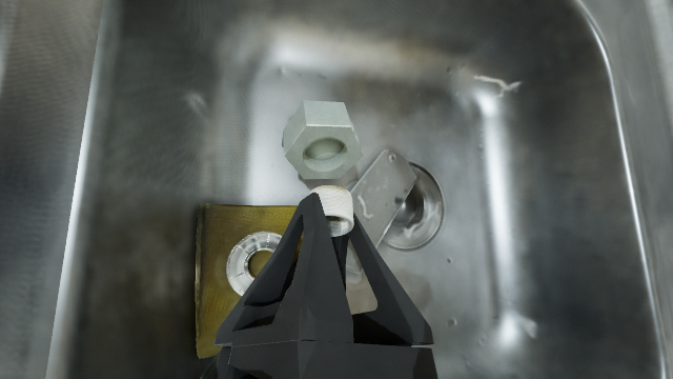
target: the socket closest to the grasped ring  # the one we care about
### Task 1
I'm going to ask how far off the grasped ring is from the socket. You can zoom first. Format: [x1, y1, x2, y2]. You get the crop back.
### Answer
[250, 100, 400, 250]
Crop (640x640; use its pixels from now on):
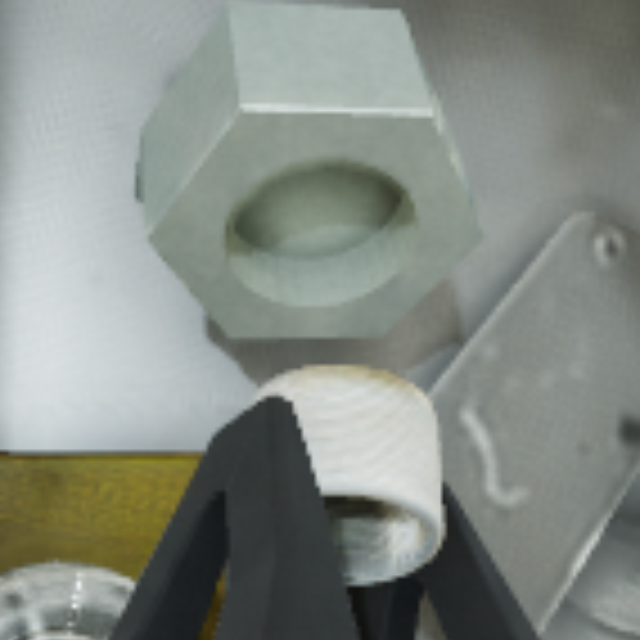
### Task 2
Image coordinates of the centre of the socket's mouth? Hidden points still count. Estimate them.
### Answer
[321, 238]
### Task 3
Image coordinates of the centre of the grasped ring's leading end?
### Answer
[340, 423]
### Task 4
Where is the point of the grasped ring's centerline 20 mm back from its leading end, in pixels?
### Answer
[337, 540]
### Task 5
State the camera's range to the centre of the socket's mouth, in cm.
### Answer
16.1 cm
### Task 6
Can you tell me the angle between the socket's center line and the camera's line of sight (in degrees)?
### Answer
42.9°
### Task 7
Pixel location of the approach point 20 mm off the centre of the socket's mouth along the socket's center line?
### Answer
[338, 327]
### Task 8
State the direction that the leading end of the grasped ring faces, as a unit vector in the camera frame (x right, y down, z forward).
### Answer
[0.00, -0.79, 0.61]
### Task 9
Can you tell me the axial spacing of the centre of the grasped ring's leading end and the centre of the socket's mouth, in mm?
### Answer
31.5 mm
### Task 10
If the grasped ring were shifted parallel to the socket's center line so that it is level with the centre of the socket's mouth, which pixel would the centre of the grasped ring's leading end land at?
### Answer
[314, 277]
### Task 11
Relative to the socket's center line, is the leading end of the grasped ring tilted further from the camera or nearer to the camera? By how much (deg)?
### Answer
Nearer, 0.4°
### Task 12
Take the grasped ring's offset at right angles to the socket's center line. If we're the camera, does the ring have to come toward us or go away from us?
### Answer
toward us
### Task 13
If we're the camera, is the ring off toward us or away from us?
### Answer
away from us
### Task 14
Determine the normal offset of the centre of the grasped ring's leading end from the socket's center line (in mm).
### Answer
8.8 mm
